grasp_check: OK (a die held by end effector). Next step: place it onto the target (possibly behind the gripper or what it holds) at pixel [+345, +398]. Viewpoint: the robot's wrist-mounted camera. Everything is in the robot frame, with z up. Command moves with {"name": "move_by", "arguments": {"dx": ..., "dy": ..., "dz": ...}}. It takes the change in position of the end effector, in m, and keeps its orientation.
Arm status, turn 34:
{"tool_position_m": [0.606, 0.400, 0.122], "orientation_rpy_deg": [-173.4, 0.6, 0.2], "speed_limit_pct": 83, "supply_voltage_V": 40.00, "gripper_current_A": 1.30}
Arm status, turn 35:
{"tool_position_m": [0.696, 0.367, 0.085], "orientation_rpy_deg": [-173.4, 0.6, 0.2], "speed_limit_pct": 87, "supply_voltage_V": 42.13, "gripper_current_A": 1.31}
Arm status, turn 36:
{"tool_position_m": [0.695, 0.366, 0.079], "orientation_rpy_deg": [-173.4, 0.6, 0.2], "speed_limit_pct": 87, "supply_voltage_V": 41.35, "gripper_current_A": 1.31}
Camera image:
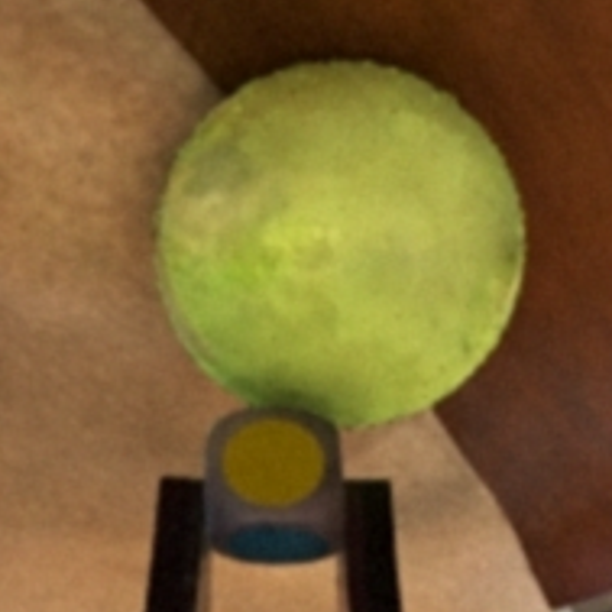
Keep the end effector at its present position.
{"name": "move_by", "arguments": {"dx": 0.000, "dy": 0.000, "dz": 0.000}}

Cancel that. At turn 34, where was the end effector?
[0.606, 0.400, 0.122]
